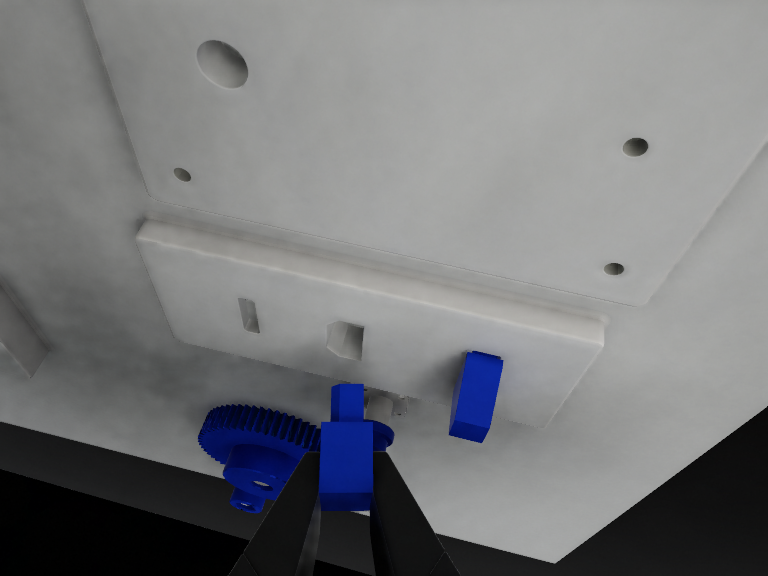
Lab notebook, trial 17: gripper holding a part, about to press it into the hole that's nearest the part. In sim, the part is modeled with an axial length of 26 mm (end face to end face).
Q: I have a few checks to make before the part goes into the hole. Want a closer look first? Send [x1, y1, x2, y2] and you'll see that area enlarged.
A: [220, 260, 480, 520]
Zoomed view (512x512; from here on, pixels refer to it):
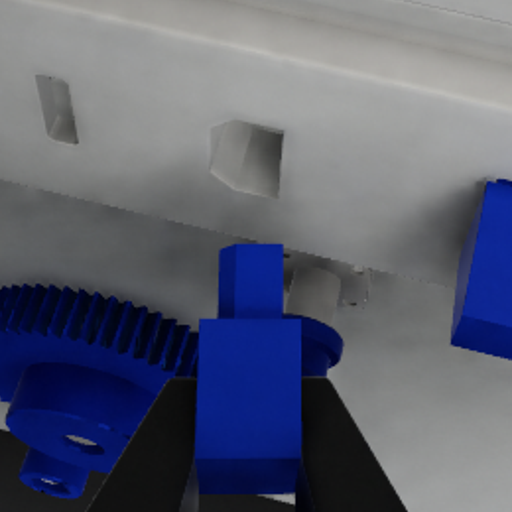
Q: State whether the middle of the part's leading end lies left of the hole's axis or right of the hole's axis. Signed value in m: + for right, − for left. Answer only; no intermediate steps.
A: 0.0050
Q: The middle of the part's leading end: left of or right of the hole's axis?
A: Right
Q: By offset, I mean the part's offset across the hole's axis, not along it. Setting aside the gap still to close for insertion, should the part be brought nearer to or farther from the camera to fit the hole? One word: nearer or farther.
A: farther
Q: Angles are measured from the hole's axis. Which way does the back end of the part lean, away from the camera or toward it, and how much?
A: Away from the camera, 4 degrees.
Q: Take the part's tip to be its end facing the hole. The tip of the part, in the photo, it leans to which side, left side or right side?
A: left
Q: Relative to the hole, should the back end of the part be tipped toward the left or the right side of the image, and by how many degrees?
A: Toward the left side, 15 degrees
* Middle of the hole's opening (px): (244, 159)
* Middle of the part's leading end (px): (250, 267)
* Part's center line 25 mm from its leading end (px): (247, 466)
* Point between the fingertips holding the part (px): (257, 392)
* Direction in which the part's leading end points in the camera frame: [-0.02, -0.86, 0.51]
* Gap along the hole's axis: 0.0159 m
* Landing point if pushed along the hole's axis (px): (280, 164)
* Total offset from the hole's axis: 0.0051 m
